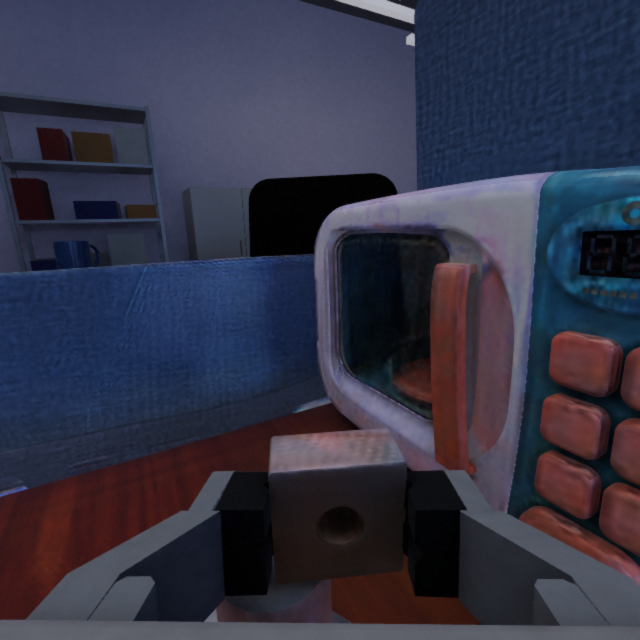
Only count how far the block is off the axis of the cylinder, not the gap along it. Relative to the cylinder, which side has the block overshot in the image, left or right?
Right

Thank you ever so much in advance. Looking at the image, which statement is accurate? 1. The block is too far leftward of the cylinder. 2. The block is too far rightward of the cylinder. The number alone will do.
2

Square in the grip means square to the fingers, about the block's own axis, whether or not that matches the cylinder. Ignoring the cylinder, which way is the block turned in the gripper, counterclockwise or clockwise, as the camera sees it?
It's turned counterclockwise in the gripper.

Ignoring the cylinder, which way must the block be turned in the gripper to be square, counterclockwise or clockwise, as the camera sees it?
It must be turned clockwise in the gripper.

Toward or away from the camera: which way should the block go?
Away from the camera

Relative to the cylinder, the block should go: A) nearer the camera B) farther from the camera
B
